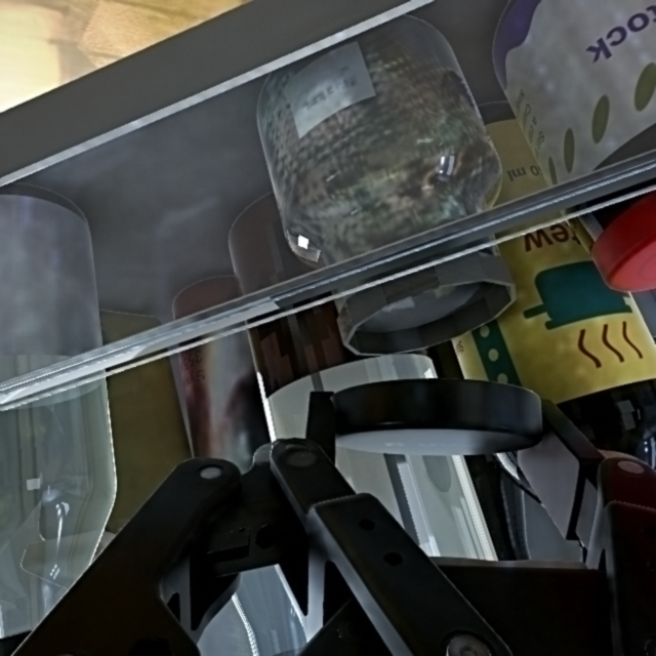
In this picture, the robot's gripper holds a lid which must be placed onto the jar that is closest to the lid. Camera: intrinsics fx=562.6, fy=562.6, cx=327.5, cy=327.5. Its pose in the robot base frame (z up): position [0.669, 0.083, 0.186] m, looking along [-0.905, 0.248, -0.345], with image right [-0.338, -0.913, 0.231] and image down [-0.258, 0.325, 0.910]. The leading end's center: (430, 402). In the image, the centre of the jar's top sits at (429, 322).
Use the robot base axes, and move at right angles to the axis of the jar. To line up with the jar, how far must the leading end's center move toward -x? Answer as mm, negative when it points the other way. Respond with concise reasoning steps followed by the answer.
Move to the right ≈ 6.5 mm, along [-0.10, -0.99, 0.00]
Move further from the camera ≈ -2.3 mm, along [-0.99, 0.10, 0.00]
x: 6.5 × -0.1 + -2.3 × -0.99 = 1.6 mm
Answer: -1.6
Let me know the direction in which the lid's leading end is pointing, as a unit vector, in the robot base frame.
[-0.06, -0.26, -0.97]
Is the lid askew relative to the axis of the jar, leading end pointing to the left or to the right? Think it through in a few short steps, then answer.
Leading end at (430, 402)
10 mm back along its center line: (431, 437)
If it were straight, that would be at (441, 436)
The difference has a component of 9.4 px to the left
At about 3.6 px/mm, that's 9.4 / 3.6 = 2.6 mm
Its tail end leans asin(2.6 / 10) = 15° that way, so its leading end points to the right
Answer: Right
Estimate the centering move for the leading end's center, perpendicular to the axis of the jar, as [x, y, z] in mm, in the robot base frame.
[1.6, -6.7, 0.0]
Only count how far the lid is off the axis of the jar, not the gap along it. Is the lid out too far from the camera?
Yes
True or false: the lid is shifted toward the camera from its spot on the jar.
False
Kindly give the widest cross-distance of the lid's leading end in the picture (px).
212
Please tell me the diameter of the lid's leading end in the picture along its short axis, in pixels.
42
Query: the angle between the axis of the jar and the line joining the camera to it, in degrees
72
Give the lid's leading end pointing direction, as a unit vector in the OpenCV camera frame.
[0.03, -0.95, 0.32]
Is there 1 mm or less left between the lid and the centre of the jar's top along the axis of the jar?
No
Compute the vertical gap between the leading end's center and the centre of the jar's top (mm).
22.1
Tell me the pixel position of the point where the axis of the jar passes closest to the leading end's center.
(452, 394)
